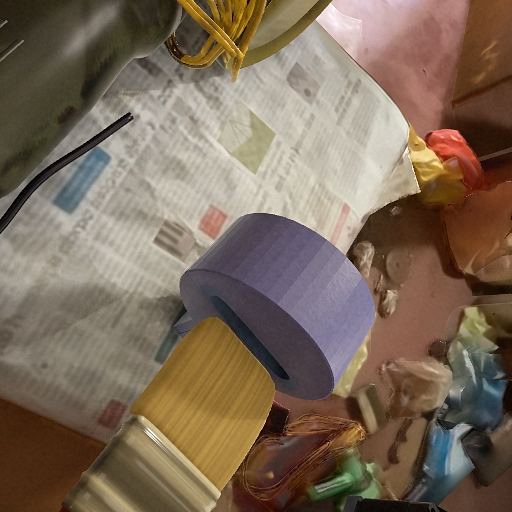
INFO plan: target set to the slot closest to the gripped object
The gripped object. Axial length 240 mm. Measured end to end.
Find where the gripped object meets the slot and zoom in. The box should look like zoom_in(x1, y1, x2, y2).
zoom_in(70, 212, 370, 512)
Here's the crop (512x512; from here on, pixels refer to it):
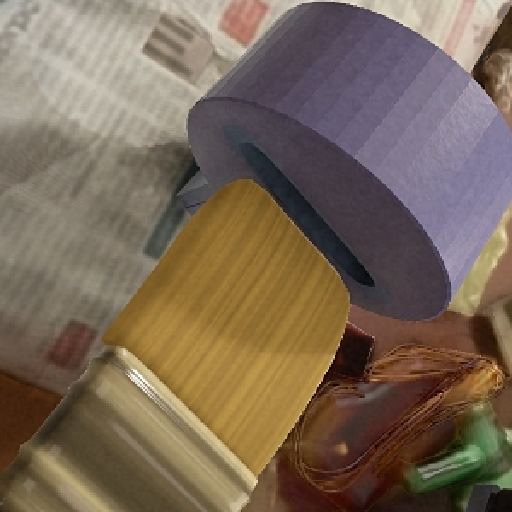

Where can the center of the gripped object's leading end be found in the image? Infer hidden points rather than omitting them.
(302, 233)

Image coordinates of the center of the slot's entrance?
(308, 217)

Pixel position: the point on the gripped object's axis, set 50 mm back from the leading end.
(203, 377)

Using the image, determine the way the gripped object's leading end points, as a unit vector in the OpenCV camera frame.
[0.50, -0.62, 0.61]

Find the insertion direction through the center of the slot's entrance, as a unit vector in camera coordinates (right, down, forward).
[0.57, -0.65, 0.50]

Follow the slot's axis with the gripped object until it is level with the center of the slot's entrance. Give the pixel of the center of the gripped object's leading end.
(308, 225)

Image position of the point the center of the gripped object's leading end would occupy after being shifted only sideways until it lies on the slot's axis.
(301, 225)

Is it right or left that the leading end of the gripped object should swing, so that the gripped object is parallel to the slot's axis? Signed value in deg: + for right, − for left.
2.4

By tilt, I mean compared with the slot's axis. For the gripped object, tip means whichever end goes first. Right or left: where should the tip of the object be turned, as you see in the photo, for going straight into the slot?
right

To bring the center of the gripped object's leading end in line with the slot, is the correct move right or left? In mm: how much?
left, 2 mm

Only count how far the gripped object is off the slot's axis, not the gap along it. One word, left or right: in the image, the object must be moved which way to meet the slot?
left

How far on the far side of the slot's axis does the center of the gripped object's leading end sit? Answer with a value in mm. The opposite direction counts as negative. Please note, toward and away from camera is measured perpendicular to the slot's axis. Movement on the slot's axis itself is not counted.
5

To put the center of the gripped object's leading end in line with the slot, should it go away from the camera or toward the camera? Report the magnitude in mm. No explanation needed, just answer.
toward, 5 mm

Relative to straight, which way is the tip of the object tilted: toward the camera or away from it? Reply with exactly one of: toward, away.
away
